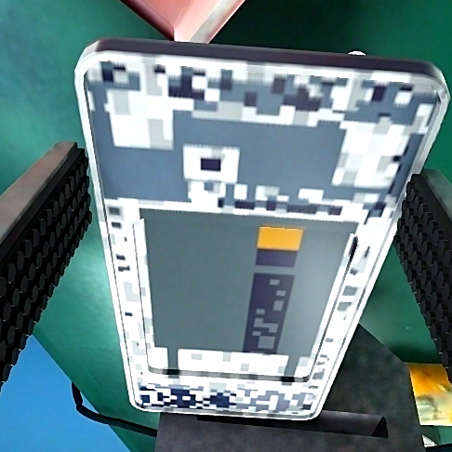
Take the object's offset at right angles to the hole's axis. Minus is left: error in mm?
-29 mm
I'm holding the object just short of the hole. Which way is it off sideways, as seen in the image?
Left.
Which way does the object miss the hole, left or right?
left
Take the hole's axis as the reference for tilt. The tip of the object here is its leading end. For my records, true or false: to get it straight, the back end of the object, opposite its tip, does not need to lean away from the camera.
False
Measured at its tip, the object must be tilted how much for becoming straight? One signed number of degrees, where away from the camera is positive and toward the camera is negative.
-4.4°
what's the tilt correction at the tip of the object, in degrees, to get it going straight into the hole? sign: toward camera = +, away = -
+4.4°
